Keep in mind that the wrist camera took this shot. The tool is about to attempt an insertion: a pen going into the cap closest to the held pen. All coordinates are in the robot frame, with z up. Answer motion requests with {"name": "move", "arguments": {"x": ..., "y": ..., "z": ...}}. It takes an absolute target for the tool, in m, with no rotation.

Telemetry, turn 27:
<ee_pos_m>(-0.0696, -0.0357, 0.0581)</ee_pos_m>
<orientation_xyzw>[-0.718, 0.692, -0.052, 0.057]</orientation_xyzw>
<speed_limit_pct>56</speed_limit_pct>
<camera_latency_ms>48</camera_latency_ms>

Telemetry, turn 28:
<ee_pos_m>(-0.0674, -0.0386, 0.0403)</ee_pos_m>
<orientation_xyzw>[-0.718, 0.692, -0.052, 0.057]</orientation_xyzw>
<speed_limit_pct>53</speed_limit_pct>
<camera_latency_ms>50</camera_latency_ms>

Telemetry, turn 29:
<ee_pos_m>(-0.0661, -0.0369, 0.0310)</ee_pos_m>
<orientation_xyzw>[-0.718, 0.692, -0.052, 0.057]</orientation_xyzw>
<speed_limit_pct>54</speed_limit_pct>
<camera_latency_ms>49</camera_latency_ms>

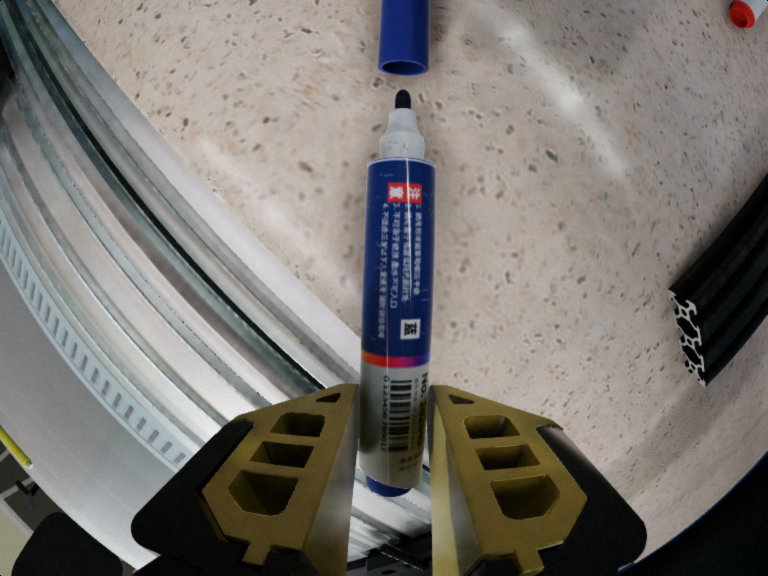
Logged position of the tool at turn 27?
(-0.0696, -0.0357, 0.0581)

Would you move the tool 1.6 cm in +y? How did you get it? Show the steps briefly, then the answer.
Now at (-0.0661, -0.0369, 0.0310)
Move by (0.0000, 0.0160, 0.0000)
x: -0.0661 + 0.0000 = -0.0661
y: -0.0369 + 0.0160 = -0.0209
z: 0.0310 + 0.0000 = 0.0310
So: {"name": "move", "arguments": {"x": -0.0661, "y": -0.0209, "z": 0.0310}}
